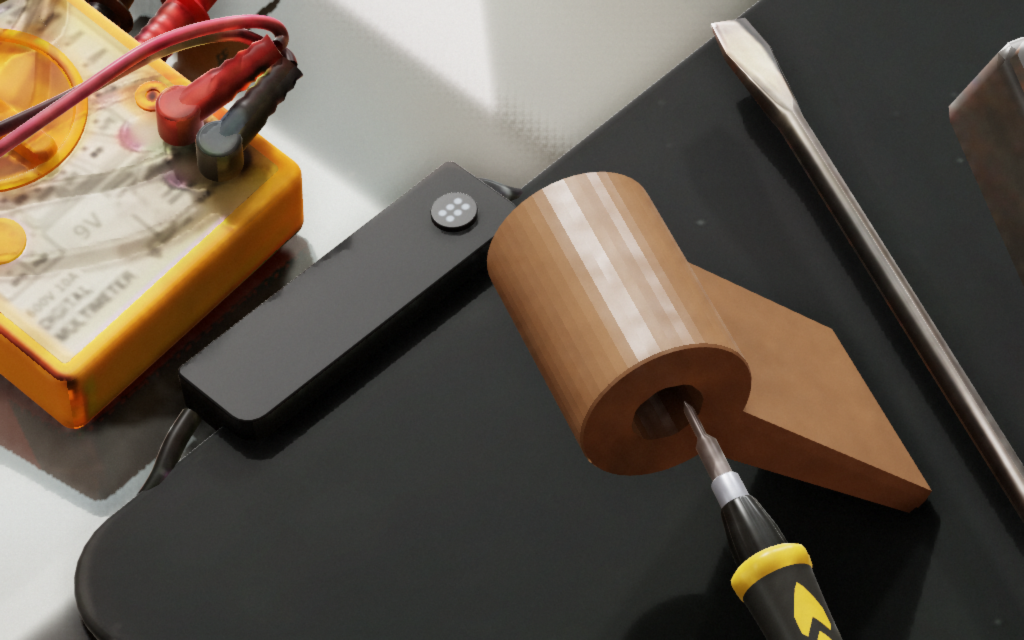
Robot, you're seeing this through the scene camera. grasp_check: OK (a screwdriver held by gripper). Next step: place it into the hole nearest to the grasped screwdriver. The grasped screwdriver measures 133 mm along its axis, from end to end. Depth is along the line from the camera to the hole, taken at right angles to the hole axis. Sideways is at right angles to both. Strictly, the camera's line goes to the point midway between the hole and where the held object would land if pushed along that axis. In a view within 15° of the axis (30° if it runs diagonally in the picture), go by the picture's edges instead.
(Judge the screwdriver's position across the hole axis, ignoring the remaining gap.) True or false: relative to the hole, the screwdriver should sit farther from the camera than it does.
True
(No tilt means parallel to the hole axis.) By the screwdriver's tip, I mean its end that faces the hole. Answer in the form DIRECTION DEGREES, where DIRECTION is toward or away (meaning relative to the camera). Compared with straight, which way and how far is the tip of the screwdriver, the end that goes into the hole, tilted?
toward 11
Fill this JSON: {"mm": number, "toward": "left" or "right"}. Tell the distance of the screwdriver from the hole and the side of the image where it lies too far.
{"mm": 3, "toward": "right"}
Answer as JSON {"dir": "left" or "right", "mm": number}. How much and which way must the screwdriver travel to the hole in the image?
{"dir": "left", "mm": 3}
